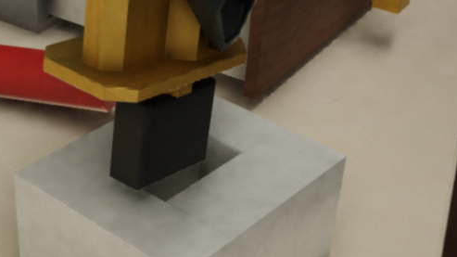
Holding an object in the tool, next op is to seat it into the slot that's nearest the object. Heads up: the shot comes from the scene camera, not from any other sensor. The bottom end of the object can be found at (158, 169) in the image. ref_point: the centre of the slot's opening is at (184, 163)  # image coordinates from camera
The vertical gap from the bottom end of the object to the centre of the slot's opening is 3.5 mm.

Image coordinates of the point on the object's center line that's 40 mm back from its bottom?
(175, 14)

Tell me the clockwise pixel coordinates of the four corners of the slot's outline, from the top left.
(123, 177), (200, 131), (241, 151), (165, 200)

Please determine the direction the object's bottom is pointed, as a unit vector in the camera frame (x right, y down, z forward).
[-0.10, 0.87, 0.48]

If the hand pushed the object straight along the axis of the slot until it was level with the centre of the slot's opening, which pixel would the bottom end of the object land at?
(157, 180)

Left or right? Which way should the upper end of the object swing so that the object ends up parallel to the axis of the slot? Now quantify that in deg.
Left, 4°

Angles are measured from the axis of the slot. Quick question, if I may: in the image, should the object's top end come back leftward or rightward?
It should come back 4° leftward.

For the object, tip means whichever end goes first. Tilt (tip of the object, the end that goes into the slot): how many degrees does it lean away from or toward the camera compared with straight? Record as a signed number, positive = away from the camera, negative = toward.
-6°

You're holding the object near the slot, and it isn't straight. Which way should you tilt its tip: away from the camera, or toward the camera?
away

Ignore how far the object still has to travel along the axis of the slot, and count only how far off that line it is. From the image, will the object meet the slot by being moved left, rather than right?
No

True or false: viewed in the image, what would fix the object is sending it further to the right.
True

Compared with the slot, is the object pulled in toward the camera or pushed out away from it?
Pulled in

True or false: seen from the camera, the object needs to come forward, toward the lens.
False
